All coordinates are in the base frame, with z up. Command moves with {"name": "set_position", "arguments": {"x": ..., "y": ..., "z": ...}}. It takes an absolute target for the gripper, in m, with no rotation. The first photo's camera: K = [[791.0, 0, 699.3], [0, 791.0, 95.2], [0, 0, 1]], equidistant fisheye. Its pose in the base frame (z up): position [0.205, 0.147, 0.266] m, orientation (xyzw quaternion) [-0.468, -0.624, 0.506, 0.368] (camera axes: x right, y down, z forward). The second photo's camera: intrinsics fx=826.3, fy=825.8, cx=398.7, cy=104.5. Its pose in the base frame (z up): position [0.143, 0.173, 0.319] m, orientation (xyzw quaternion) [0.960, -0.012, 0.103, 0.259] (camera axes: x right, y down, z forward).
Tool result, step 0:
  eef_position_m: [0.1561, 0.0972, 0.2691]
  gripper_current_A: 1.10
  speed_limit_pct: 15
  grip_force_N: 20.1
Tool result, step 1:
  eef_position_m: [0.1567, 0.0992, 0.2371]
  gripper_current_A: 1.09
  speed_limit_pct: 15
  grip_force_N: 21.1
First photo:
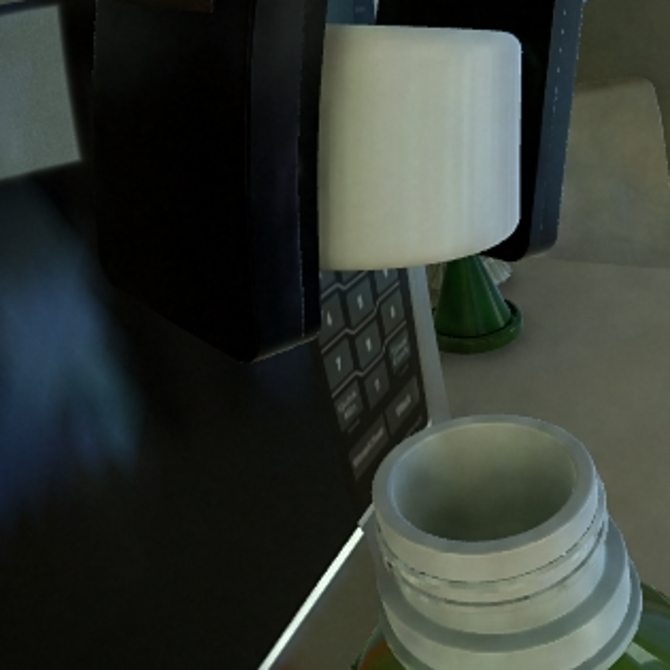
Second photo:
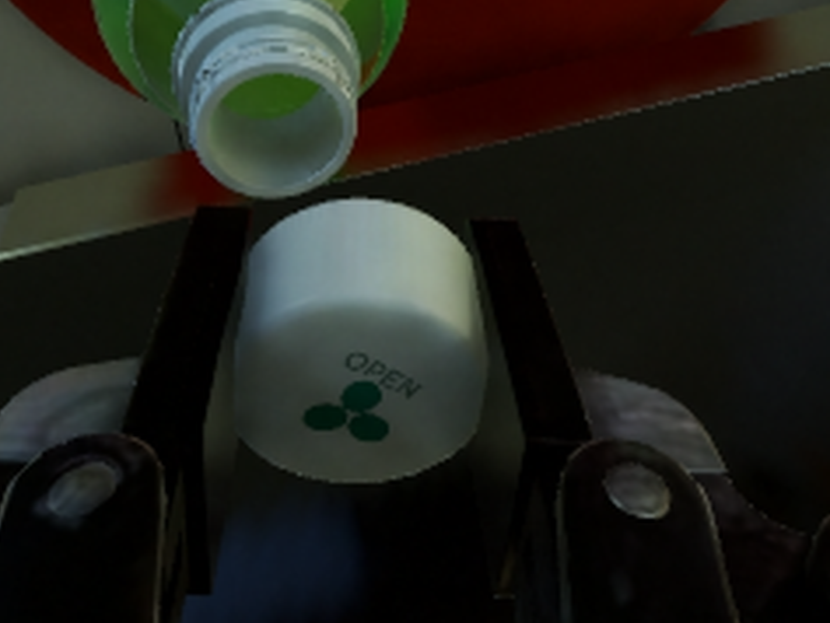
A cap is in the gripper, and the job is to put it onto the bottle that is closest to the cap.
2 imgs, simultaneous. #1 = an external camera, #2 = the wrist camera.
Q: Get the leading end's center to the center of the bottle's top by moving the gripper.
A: {"name": "set_position", "arguments": {"x": 0.1491, "y": 0.1036, "z": 0.2053}}
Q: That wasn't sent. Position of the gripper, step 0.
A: [0.1561, 0.0972, 0.2691]
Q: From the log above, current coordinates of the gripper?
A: [0.1567, 0.0992, 0.2371]
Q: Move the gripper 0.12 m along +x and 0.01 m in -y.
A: {"name": "set_position", "arguments": {"x": 0.2767, "y": 0.0892, "z": 0.2371}}
